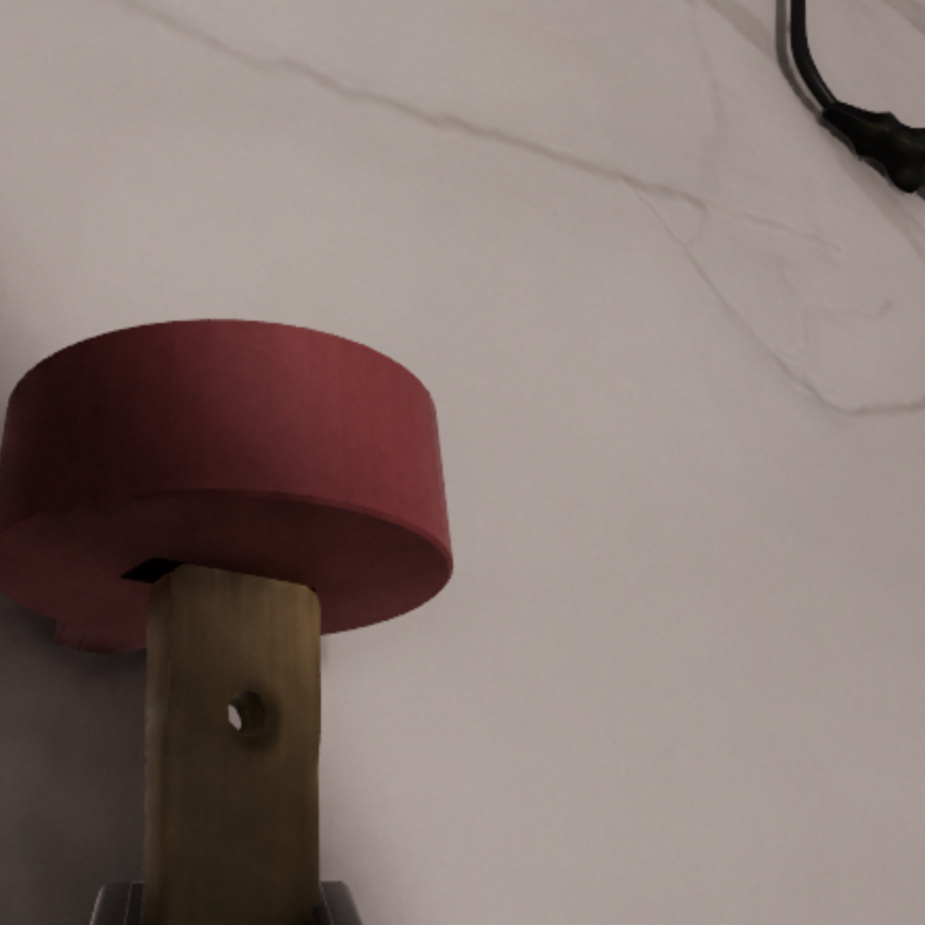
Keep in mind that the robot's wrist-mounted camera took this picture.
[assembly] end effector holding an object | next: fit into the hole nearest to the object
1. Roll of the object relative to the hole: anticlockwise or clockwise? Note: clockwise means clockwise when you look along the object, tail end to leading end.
Anticlockwise
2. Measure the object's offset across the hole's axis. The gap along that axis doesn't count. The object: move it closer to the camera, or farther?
Farther
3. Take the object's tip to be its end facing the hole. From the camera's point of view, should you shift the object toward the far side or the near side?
The far side
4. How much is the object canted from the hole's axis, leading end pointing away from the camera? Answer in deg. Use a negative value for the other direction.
1
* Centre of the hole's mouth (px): x=220, y=583
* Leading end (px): x=235, y=579
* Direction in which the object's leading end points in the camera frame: [-0.02, -0.83, 0.56]
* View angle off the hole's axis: 73°
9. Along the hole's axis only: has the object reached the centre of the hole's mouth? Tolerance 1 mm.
Yes
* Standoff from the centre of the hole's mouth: 0 mm
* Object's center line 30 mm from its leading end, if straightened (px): x=232, y=805
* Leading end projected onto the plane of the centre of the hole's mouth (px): x=235, y=577
